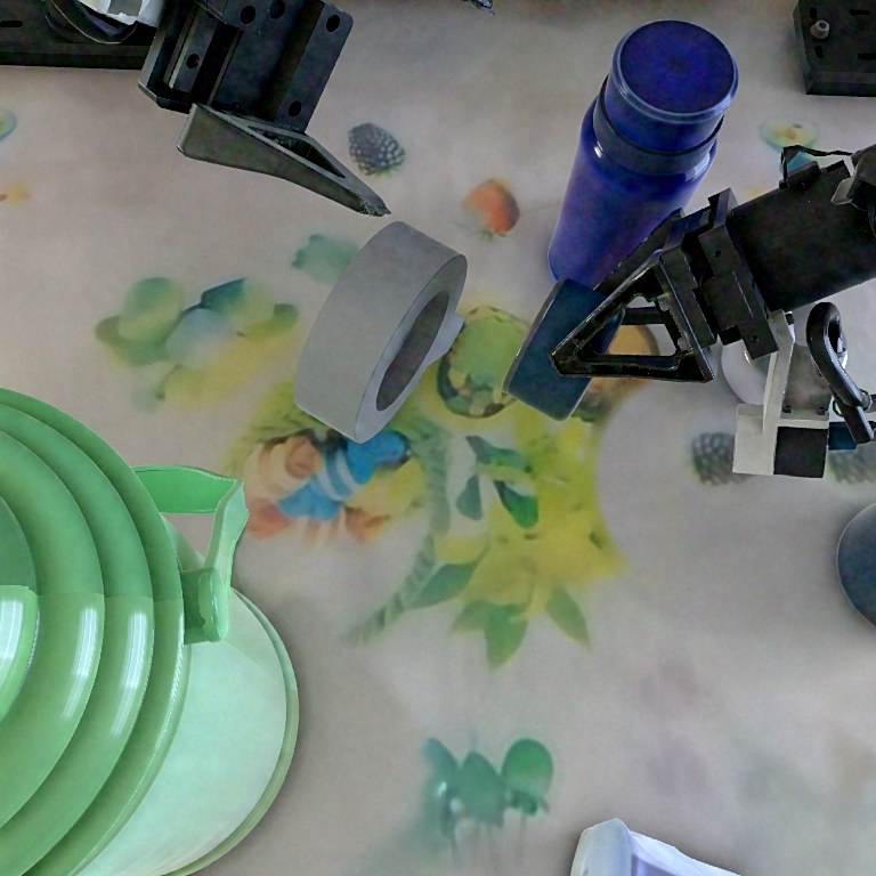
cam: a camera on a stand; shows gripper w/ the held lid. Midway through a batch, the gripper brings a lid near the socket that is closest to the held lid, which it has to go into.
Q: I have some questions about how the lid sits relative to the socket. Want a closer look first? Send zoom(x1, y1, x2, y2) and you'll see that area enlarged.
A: zoom(270, 60, 690, 480)
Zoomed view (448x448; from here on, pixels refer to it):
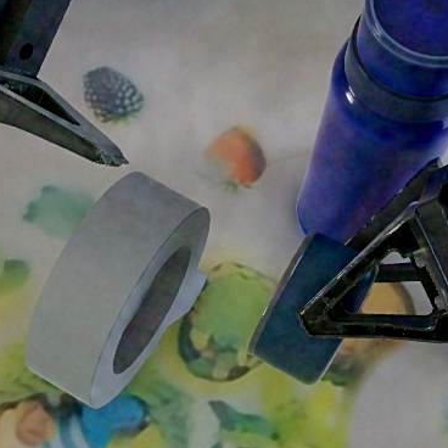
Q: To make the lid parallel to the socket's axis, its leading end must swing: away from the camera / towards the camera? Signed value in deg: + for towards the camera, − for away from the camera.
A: -3
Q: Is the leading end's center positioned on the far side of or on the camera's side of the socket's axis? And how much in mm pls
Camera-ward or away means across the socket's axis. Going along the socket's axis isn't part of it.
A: Unclear from this view: somewhere between 4.0 mm to the far side and 16.0 mm to the far side. I'd look again from closer, or from another side.
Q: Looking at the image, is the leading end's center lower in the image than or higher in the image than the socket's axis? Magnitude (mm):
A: 40.4 mm higher
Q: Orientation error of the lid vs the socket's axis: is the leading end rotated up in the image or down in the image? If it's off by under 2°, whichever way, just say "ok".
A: ok
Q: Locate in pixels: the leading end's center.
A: (278, 290)
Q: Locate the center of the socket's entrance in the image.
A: (152, 310)
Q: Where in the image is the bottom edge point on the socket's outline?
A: (116, 374)
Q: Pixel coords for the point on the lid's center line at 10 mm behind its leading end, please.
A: (295, 299)
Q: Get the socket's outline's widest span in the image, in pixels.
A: 148
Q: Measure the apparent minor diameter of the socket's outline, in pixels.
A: 31
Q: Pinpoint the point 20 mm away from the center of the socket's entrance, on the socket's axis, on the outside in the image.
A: (185, 329)
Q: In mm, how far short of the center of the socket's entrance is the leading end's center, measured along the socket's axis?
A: 50.5 mm
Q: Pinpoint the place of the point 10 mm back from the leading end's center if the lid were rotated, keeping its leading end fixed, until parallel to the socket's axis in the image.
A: (295, 300)
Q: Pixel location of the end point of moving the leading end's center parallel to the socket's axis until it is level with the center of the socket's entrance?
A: (193, 242)
